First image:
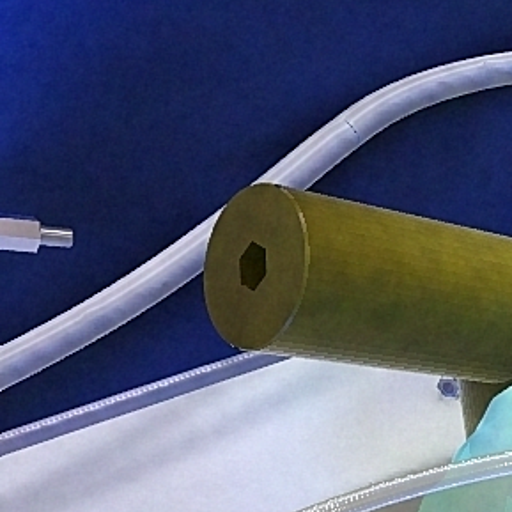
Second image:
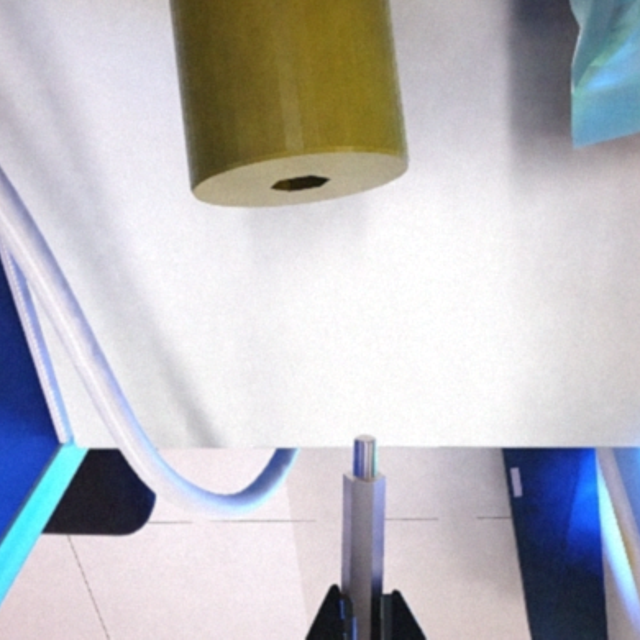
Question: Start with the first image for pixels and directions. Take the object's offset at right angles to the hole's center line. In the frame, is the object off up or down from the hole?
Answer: down

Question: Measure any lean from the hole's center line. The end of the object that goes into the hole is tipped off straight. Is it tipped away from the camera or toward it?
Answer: toward

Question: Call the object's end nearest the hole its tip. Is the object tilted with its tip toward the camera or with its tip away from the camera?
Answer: It's tilted 10° with its tip toward the camera.

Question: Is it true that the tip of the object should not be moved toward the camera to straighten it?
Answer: Yes

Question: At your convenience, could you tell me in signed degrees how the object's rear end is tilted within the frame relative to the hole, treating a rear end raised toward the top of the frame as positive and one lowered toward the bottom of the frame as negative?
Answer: -5°

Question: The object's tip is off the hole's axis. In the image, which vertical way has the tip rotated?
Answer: Up

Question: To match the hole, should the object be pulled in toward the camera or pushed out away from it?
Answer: Pushed out

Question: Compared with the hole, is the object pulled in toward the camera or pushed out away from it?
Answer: Pulled in
